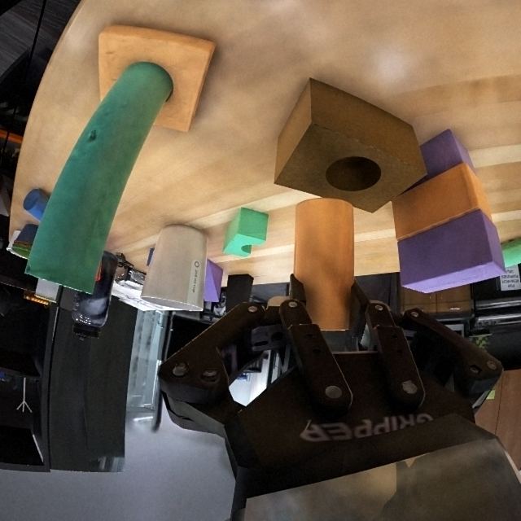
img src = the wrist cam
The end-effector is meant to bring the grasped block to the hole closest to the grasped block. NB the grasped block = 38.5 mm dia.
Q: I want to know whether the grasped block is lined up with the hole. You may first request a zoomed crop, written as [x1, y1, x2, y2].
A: [160, 100, 420, 360]
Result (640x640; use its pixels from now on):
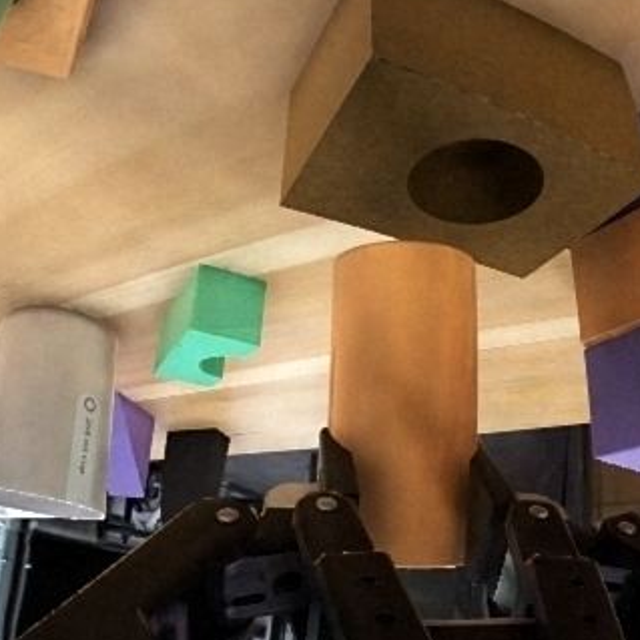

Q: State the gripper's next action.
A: Swing the grasped block's rear end 12° toward the viewer, pivoting on its leading end. Shift the grasped block 20.8 mm to the right and 1.2 mm toward the viewer. Then push it straight in.
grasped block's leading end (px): [404, 265]
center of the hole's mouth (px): [475, 185]
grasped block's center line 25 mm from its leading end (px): [403, 358]
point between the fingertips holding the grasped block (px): [395, 463]
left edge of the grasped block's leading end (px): [332, 267]
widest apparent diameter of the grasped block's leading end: 142 px
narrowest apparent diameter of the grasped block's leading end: 48 px
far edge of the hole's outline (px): [475, 224]
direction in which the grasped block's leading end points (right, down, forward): [0.06, -0.99, 0.13]
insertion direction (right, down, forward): [0.10, -0.94, 0.32]
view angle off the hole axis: 52°
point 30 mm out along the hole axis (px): [483, 278]
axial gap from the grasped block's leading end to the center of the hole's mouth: 25.2 mm
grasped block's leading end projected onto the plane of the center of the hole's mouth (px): [402, 190]
